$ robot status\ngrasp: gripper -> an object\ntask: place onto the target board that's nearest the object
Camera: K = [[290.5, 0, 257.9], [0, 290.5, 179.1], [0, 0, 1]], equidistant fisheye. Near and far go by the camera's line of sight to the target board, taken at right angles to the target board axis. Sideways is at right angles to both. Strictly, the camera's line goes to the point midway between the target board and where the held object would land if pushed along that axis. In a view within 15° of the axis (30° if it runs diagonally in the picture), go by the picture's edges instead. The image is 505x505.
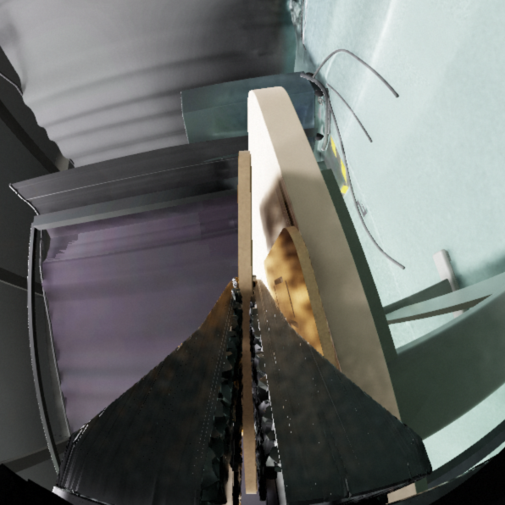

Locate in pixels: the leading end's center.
[252, 314]
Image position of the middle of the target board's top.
[298, 363]
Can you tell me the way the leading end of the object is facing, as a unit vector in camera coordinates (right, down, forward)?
[1.00, -0.01, 0.03]
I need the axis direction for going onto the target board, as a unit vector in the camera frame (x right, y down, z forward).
[0.97, -0.19, 0.14]
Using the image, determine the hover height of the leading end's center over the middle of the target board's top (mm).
19
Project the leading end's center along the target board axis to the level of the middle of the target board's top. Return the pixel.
[286, 305]
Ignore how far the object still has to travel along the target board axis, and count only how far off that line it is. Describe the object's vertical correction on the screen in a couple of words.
Move it down
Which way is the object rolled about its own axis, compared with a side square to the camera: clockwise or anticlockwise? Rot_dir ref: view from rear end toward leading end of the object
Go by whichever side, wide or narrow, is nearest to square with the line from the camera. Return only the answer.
clockwise
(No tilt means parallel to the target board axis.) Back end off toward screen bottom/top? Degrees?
Toward screen top, 12°
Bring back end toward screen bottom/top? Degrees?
Toward screen bottom, 12°
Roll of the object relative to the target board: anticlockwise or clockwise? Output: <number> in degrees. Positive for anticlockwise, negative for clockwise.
-9
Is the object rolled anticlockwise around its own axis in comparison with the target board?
no
